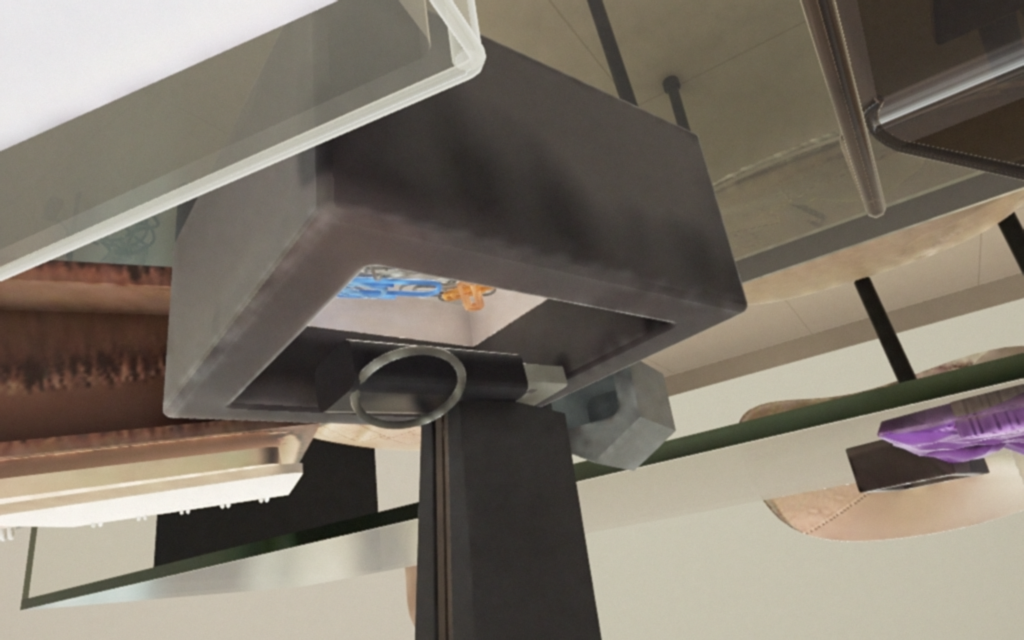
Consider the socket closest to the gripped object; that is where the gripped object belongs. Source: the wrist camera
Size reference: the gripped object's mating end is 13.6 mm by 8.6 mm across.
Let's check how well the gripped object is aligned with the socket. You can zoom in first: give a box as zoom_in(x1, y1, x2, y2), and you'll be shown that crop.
zoom_in(290, 180, 700, 590)
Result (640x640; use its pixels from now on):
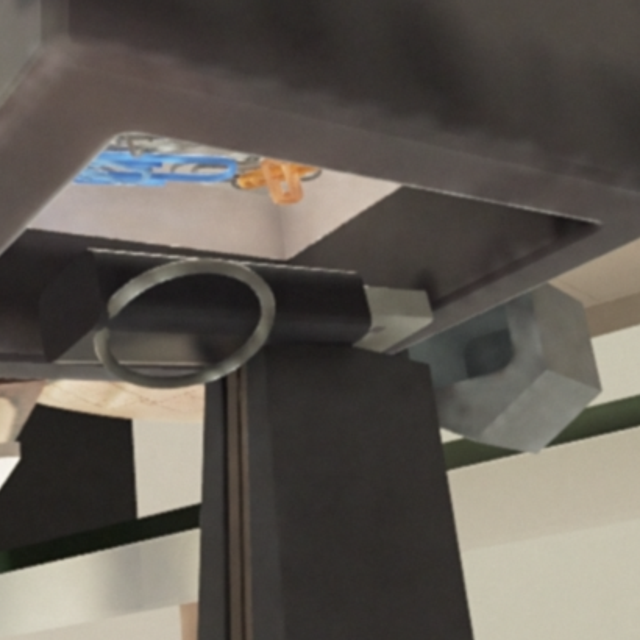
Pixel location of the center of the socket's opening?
[457, 342]
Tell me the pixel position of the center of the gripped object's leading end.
[400, 323]
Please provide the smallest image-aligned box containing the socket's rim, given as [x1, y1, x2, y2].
[403, 289, 516, 393]
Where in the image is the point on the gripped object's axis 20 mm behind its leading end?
[278, 317]
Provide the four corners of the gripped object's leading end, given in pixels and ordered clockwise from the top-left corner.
[368, 324], [425, 288], [434, 321], [375, 355]
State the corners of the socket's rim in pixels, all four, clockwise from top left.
[403, 318], [501, 289], [516, 367], [415, 393]
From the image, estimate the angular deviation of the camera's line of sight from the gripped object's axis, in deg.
47
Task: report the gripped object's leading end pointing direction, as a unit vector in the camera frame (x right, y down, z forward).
[0.76, 0.10, 0.64]
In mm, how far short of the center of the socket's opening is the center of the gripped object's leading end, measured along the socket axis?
22.4 mm
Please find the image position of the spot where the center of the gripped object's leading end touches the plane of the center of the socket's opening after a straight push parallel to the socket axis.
[472, 349]
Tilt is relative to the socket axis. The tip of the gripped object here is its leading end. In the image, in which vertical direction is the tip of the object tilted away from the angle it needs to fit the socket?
Up
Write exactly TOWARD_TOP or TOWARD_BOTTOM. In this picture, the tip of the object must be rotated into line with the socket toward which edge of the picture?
TOWARD_BOTTOM
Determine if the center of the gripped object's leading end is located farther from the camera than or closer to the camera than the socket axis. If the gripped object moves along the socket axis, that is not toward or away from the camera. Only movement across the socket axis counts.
closer
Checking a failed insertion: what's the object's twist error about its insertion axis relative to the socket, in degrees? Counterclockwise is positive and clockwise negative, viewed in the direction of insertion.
6°
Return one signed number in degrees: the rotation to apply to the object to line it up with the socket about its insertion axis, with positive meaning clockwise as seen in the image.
6
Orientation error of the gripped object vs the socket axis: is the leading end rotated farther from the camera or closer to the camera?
closer
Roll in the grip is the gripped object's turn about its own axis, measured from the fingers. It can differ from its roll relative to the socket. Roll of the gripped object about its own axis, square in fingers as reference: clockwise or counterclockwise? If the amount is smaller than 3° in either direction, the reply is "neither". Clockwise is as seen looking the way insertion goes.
neither
